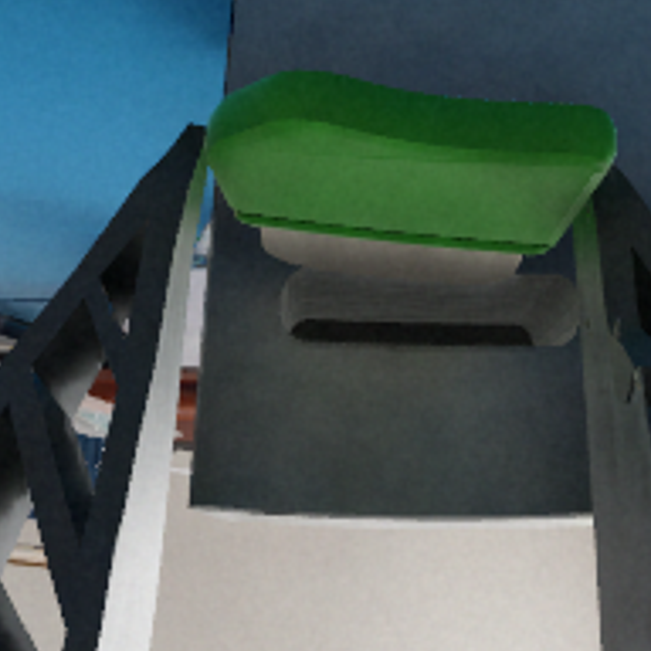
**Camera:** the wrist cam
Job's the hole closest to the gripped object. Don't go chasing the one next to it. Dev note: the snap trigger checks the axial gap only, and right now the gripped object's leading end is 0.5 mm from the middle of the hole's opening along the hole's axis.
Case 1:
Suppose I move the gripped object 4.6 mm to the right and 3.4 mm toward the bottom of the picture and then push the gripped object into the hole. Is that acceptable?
Not yet. Turn the gripped object 5° anticlockwise, as seen from its tail end. Then make that move, and push it straight in.
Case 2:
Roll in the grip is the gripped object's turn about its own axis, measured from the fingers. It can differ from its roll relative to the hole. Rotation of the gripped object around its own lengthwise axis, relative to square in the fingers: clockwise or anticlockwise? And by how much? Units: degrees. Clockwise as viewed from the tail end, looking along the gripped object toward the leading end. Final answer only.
clockwise, 5°
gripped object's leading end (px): [387, 276]
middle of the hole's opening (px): [431, 309]
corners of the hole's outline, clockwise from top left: [282, 266], [578, 273], [580, 345], [278, 339]
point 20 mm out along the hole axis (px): [452, 263]
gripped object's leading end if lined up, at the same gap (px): [432, 307]
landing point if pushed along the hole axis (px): [386, 277]
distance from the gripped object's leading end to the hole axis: 5.7 mm
